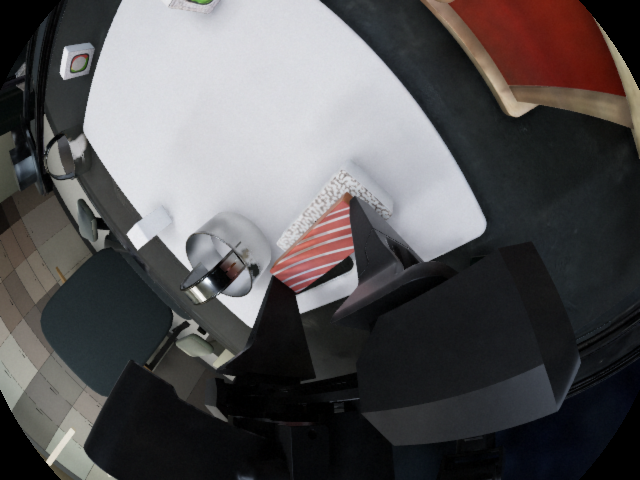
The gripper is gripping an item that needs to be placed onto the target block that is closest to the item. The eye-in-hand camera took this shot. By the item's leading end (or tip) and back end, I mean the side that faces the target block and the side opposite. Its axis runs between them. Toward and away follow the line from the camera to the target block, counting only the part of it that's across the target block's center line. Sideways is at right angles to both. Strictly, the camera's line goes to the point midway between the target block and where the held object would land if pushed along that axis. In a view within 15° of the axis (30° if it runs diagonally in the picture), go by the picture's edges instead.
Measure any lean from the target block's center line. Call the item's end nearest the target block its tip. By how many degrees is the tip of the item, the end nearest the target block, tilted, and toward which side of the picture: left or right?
2° to the left
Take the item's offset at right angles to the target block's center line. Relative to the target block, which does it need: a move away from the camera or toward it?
toward
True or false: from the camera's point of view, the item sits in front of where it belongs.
False
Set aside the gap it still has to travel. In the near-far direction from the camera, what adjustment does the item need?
Move it nearer the camera.
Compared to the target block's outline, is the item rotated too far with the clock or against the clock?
with
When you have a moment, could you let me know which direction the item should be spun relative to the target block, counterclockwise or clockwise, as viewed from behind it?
Counterclockwise
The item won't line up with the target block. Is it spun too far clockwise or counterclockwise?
It's spun 2° too far clockwise.
